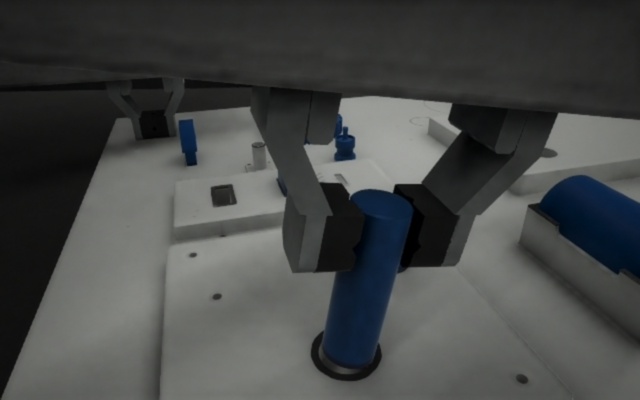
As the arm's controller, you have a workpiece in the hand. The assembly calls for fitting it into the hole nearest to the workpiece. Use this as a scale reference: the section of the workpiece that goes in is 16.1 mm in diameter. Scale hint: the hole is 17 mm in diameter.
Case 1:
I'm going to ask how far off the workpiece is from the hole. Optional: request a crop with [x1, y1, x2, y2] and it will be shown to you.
[170, 120, 450, 400]
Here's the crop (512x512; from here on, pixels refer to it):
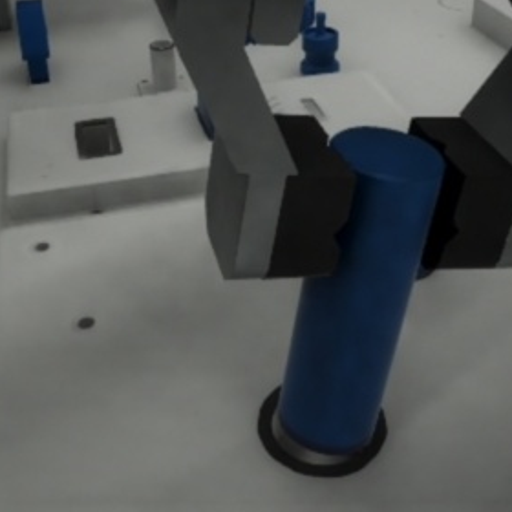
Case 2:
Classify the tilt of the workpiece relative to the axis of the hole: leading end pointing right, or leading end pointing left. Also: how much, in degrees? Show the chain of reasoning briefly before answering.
Leading end at (325, 419)
30 mm back along its center line: (359, 268)
If it were straight, that would be at (328, 271)
The difference has a component of 30.6 px right
At about 6.83 px/mm, that's 30.6 / 6.83 = 4.5 mm
Its back end leans asin(4.5 / 30) = 9° that way, so its leading end points left
So: 9° left
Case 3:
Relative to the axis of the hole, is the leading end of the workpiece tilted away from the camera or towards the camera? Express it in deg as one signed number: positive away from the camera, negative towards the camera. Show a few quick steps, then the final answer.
If it were straight, the workpiece would be seen about 43° from end-on
It's seen about 47° from end-on
Its back end leans 47 - 43 = 4° away from the camera, so its leading end points towards the camera
So: -4
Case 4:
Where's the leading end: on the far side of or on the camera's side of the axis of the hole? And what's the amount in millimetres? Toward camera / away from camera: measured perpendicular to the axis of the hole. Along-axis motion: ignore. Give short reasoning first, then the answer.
Leading end at (325, 419), hole at (322, 423)
Gap along the axis ≈ 4.3 mm
Pushed straight in, it lands at (324, 438)
Its miss has a component of 14.6 px towards the camera
Scale that way ≈ 4.66 px/mm
Offset = 14.6 / 4.66 = 3.1 mm
So: 3.1 mm to the camera's side
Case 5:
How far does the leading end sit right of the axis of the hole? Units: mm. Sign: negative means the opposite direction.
0.5
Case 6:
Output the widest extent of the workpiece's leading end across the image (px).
99
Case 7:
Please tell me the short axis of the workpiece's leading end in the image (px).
70
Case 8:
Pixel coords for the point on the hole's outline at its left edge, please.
(271, 421)
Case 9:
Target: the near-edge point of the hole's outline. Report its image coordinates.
(321, 465)
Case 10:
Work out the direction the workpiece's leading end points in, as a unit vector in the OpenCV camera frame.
[-0.14, 0.89, 0.43]
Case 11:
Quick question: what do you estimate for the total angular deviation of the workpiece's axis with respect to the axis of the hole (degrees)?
9
